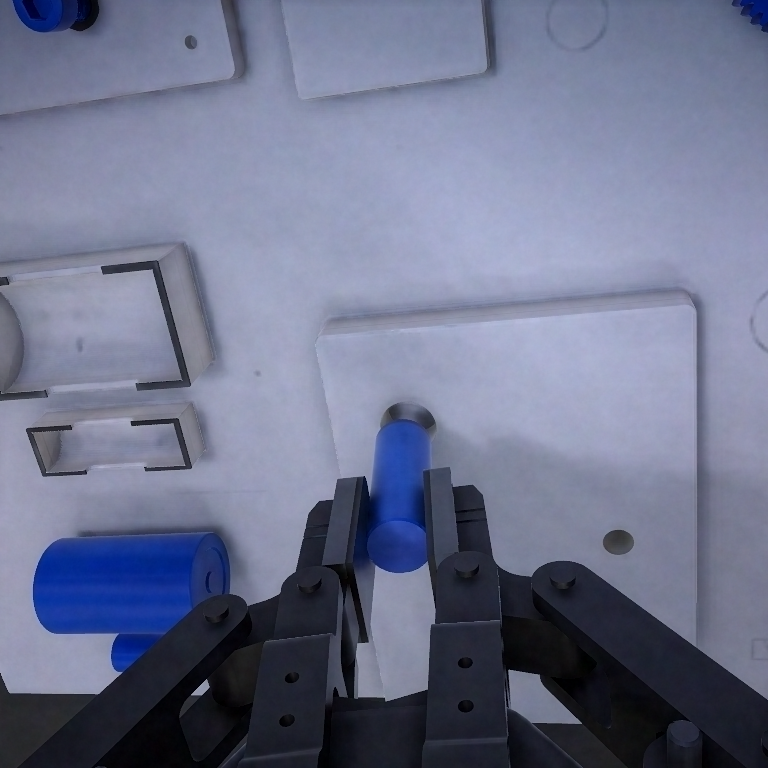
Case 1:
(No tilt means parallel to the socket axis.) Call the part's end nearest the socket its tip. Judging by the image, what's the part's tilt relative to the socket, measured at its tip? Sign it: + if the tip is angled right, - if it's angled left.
-7.2°
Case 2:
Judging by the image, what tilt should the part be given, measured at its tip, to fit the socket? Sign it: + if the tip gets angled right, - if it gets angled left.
7.2°
